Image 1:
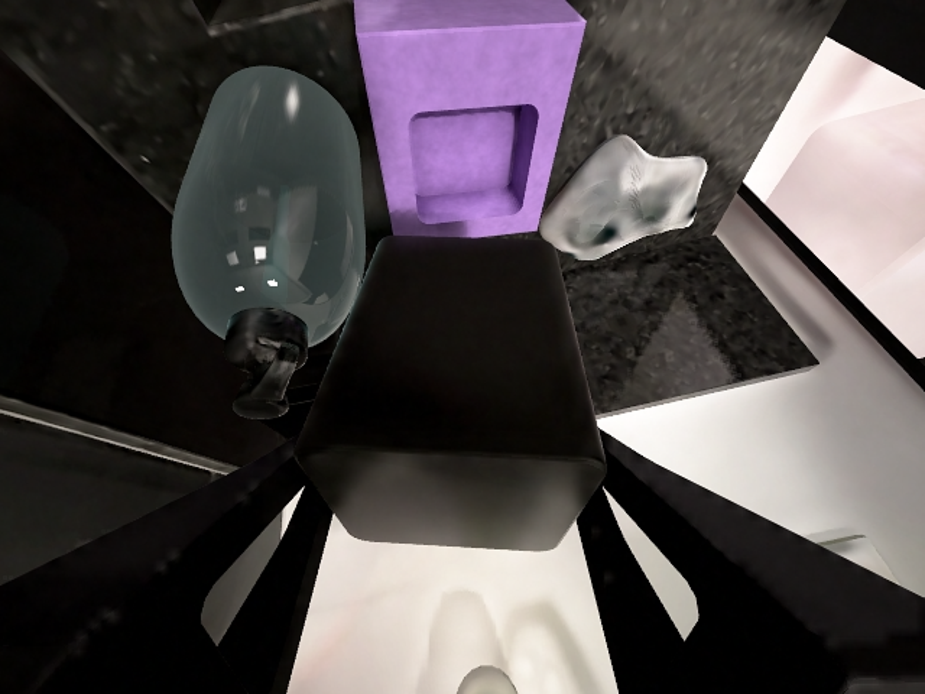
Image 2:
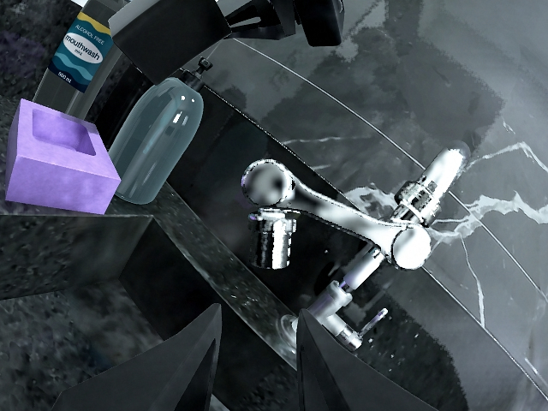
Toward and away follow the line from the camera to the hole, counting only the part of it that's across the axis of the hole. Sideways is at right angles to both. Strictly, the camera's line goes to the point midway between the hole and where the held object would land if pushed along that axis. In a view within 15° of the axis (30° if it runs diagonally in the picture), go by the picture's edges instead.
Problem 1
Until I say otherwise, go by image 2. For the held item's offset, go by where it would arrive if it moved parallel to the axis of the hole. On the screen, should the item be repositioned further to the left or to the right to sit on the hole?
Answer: It should be repositioned further to the left.
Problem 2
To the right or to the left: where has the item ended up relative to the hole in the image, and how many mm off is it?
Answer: To the right, 21.3 mm
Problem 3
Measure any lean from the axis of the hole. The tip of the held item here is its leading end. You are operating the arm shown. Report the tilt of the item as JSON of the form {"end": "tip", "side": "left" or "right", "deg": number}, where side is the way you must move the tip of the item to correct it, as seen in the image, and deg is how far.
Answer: {"end": "tip", "side": "right", "deg": 17}
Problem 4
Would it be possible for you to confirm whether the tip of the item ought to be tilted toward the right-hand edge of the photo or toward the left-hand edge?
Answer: It ought to be tilted toward the right-hand edge.
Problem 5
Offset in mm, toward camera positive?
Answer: -7.3 mm
